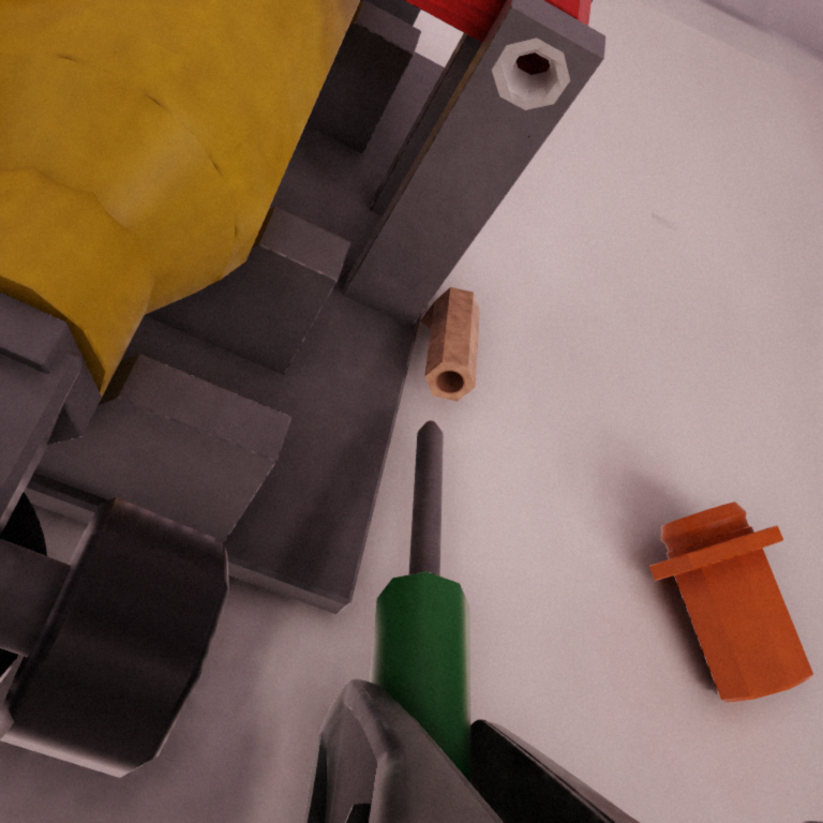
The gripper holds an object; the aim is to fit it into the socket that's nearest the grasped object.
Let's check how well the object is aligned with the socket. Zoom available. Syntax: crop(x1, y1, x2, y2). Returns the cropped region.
crop(310, 320, 530, 540)
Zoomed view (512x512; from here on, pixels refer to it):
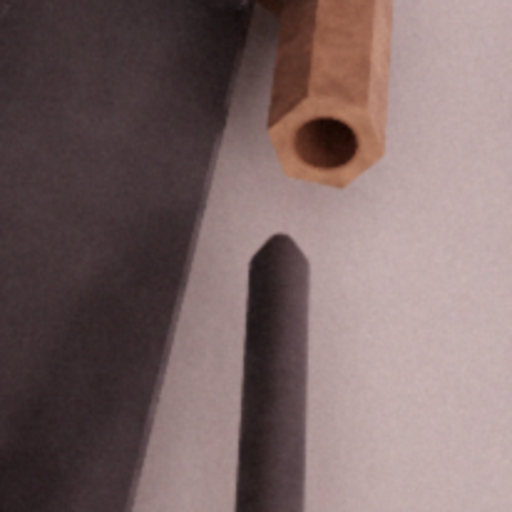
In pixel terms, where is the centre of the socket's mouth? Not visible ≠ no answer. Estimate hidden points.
[325, 143]
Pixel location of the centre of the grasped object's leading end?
[280, 241]
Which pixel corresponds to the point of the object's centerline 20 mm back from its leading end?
[274, 385]
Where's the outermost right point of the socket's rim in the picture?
[357, 146]
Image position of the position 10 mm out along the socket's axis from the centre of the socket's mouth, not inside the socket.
[319, 204]
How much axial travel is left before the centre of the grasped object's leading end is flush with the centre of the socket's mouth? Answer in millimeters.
13.8 mm
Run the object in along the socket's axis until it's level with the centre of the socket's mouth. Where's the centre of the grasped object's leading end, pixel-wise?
[290, 156]
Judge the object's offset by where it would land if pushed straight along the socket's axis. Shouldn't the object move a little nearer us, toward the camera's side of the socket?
Yes
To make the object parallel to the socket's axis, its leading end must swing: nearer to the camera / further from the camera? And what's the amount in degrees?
1° further
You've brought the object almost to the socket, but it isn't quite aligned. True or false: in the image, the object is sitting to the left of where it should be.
True
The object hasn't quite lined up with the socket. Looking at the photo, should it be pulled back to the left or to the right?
It should be pulled back to the right.
